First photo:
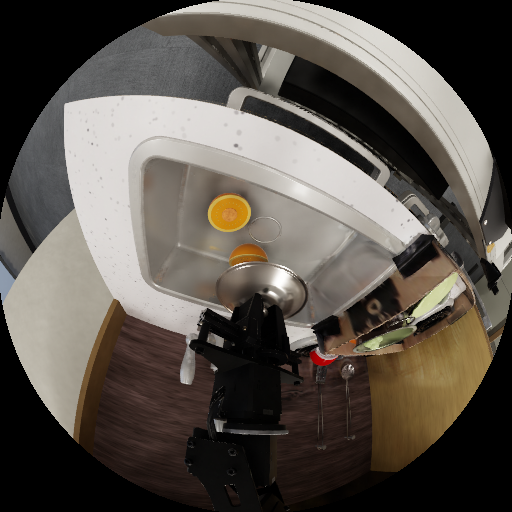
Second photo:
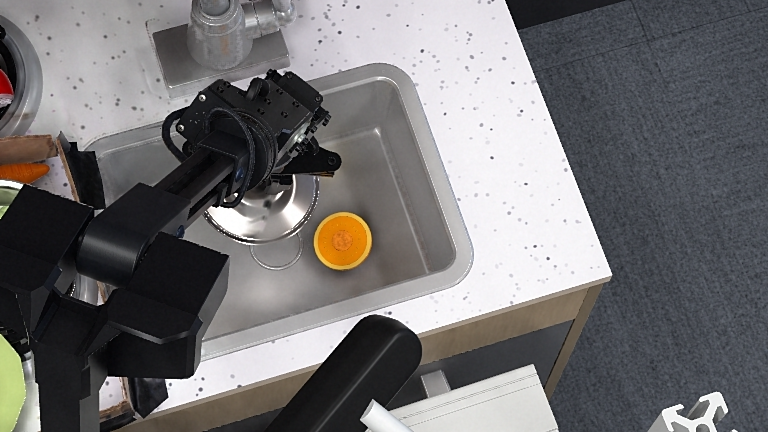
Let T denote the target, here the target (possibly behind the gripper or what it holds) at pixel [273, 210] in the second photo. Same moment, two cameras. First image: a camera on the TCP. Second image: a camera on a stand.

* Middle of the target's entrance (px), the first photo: [262, 277]
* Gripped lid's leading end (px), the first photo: [261, 295]
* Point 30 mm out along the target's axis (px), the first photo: [261, 307]
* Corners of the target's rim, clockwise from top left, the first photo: [141, 153], [402, 258], [313, 326], [151, 285]
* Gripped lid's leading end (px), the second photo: [256, 184]
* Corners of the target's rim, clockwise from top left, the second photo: [89, 156], [392, 72], [461, 265], [146, 358]
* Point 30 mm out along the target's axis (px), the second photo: [272, 194]
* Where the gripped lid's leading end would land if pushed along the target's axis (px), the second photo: [256, 188]
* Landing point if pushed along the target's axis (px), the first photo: [261, 289]

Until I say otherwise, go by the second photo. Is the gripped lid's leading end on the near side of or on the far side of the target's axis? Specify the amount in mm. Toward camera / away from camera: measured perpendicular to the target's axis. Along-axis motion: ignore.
Far side, 17 mm

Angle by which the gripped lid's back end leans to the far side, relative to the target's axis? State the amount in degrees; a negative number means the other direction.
-5.1

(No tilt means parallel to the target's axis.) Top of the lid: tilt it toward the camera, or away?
Away

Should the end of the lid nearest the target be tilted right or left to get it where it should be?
right

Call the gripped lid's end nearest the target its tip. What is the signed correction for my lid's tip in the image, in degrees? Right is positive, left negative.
6.6°
